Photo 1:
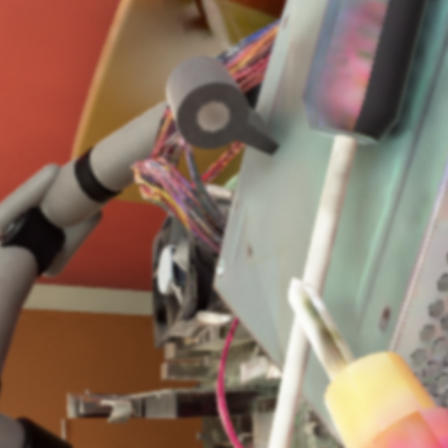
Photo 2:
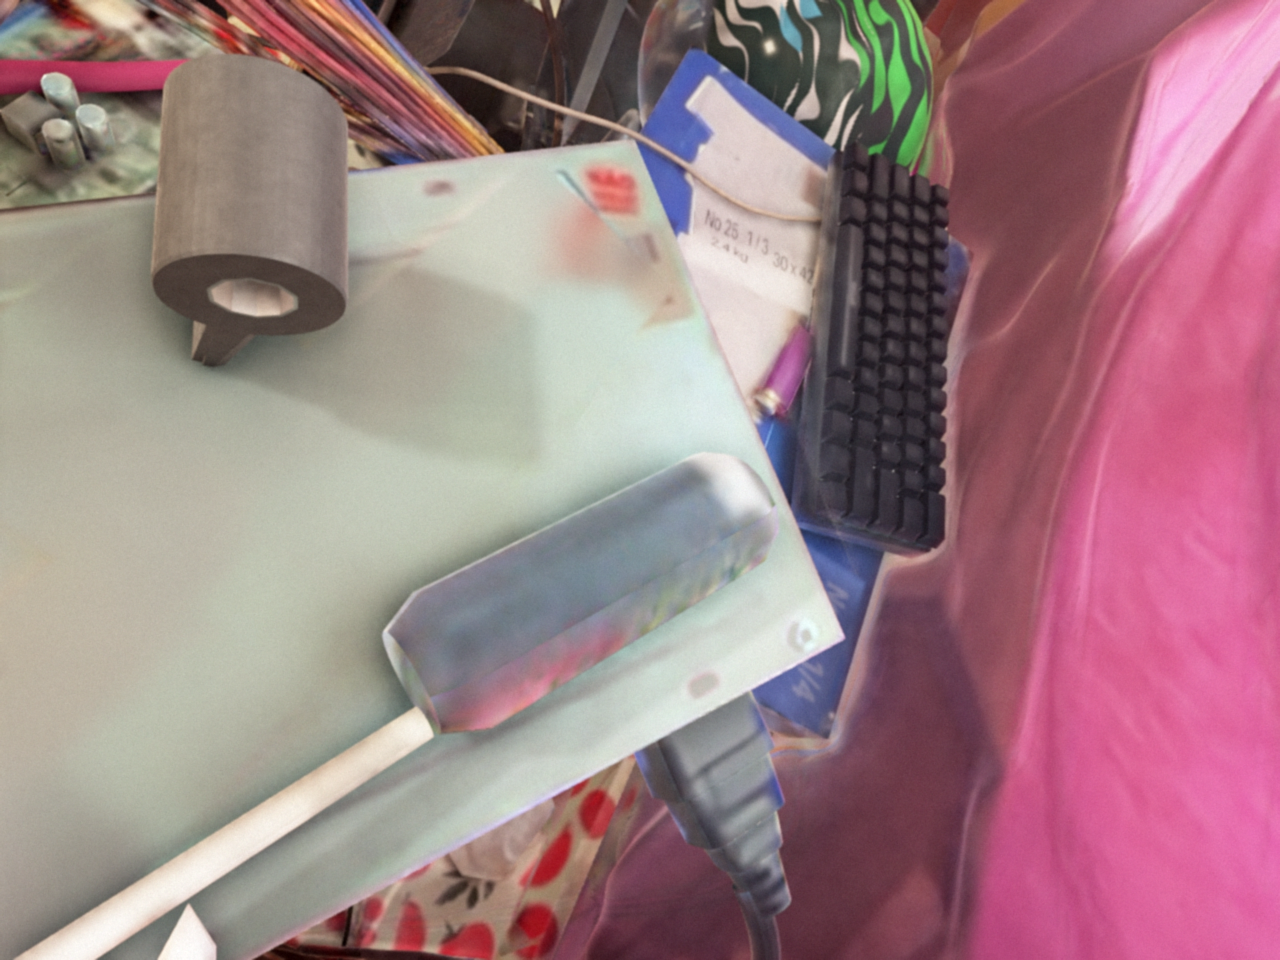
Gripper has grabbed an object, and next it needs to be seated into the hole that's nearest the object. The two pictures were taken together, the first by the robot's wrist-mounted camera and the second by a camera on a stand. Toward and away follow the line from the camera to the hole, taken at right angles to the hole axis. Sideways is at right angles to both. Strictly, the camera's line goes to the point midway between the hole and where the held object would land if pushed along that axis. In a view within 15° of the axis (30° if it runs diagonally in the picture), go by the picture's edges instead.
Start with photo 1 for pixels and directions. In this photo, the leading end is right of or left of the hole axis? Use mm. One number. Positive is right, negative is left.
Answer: 0.3
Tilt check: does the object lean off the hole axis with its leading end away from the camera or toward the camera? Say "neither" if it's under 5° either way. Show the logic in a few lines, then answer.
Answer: If it were straight, the object would be seen about 45° from end-on
It's seen about 46° from end-on
Its back end leans 46 - 45 = 1° away from the camera, so its leading end points toward the camera
So: neither
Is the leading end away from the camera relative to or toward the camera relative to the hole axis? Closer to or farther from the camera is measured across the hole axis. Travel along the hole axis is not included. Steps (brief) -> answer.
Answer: Photo 1: leading end at x=292, y=277, hole at x=213, y=116
Photo 2: leading end at x=188, y=903, hole at x=253, y=298
Let g be the gap along the axis, d the offset away from photo 1's camera, and s the offset to the right in photo 1
s ≈ 0.3 mm
In photo 1 it looks 36.0 mm out along the axis: 0.43 g + 0.9 d = 36.0
In photo 2 it looks 64.6 mm out along the axis: 0.9 g + 0.31 d + 0.32 s = 64.6
Solving: g = 69.3 mm, d = 6.9 mm
So: away
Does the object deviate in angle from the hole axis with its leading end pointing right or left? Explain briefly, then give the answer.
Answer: Leading end at x=292, y=277
30 mm back along its center line: x=354, y=388
If it were straight, that would be at x=348, y=390
The difference has a component of 6.0 px right
At about 5.87 px/mm, that's 6.0 / 5.87 = 1.0 mm
Its back end leans asin(1.0 / 30) = 2° that way, so its leading end points left
So: left
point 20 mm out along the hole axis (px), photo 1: x=226, y=145
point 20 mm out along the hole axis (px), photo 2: x=248, y=450
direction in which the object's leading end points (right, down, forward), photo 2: [-0.08, -0.98, 0.20]
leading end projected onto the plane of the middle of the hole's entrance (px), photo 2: x=215, y=310
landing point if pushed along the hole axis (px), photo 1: x=222, y=133
